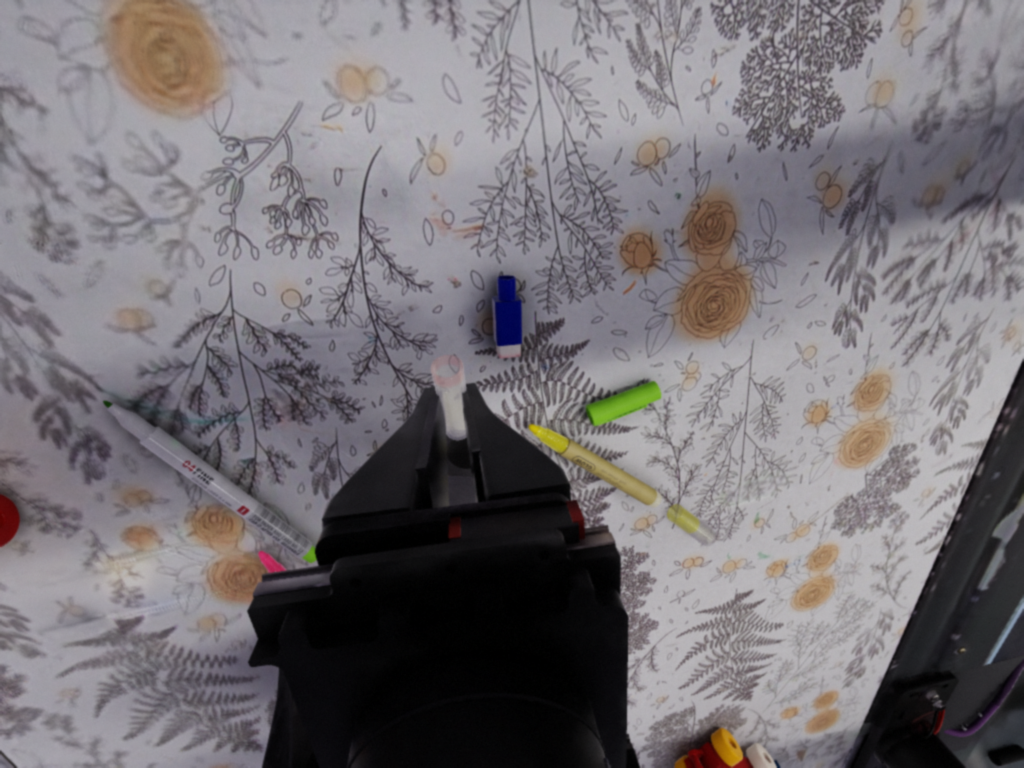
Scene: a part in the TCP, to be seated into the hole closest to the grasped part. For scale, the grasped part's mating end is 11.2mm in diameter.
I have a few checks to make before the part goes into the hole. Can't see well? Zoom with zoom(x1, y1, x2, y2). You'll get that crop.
zoom(370, 340, 530, 500)
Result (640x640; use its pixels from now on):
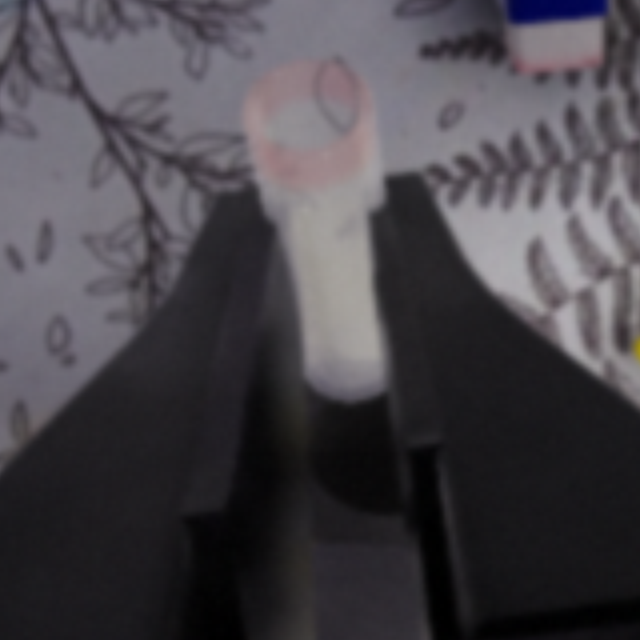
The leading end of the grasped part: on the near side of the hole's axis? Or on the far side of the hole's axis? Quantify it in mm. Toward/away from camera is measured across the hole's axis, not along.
far side, 6 mm
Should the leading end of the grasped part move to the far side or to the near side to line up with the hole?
near side
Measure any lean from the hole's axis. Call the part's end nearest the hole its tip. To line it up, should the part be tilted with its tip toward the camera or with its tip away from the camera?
Tilt it 7° with its tip toward the camera.
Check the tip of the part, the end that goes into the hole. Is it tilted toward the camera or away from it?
Away from it
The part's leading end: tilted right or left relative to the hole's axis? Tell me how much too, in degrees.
right, 11 deg
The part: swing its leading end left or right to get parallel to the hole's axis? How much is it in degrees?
left, 11 deg
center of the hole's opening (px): x=383, y=449
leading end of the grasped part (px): x=354, y=357
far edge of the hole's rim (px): x=394, y=388
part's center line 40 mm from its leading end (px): x=309, y=113
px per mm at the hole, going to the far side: 7.8
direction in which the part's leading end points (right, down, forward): [0.01, 0.61, 0.79]
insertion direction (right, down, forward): [-0.18, 0.68, 0.71]
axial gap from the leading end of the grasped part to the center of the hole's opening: 8 mm
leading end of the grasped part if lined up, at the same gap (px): x=392, y=406
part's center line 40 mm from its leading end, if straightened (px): x=400, y=82
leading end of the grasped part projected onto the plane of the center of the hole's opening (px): x=346, y=400
